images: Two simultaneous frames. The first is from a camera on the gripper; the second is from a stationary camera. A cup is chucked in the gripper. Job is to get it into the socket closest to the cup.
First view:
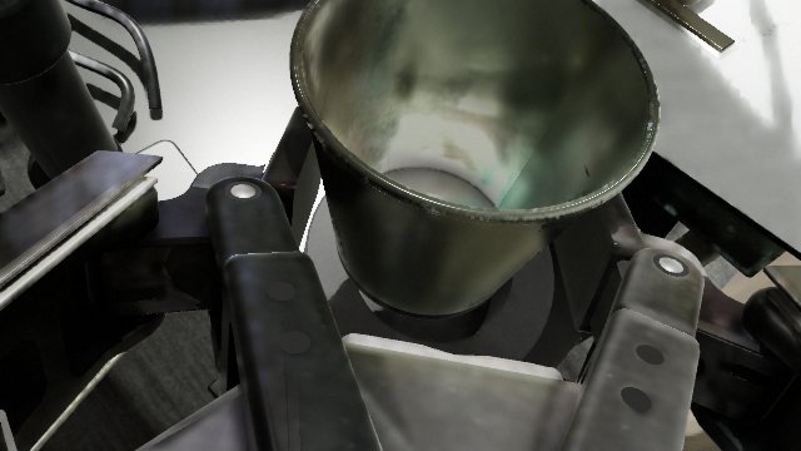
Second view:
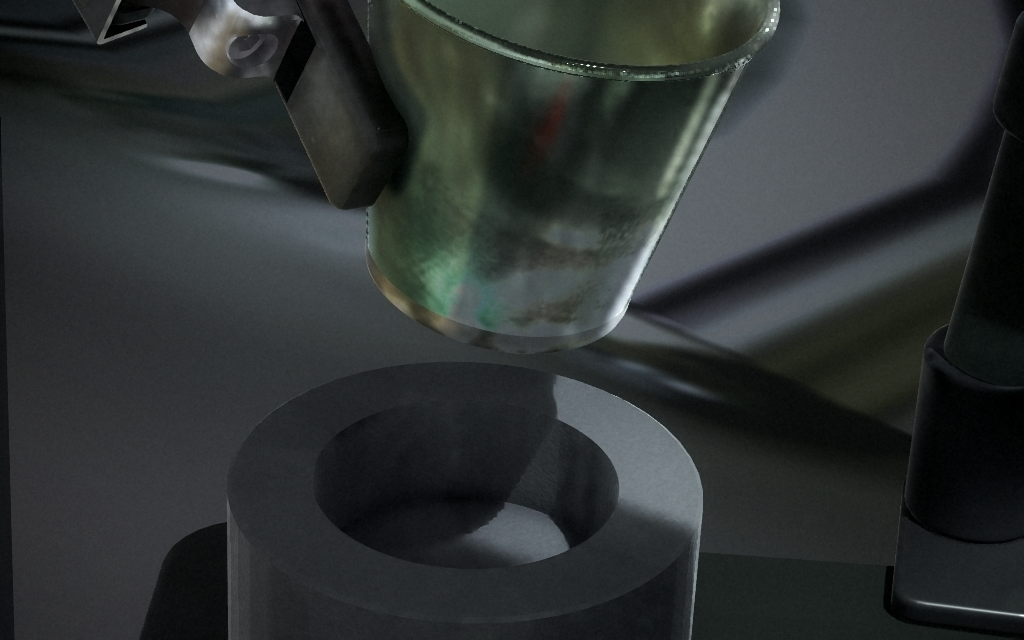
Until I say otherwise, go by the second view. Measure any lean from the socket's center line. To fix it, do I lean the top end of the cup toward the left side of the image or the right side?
Left side
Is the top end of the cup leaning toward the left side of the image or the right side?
Right side
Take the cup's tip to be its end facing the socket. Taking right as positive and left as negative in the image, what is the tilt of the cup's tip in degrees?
-9°
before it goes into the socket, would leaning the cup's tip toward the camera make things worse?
no
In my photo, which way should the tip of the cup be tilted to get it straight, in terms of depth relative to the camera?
Toward the camera
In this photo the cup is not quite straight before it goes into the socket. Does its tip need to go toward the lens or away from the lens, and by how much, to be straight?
Toward the lens, 5°
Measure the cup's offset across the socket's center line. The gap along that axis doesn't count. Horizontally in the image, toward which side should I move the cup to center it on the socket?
The left.
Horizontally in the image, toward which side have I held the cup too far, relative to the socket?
The right.
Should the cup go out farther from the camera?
No
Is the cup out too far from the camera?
Yes
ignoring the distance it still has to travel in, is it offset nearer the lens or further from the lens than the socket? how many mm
further from the lens, 14 mm
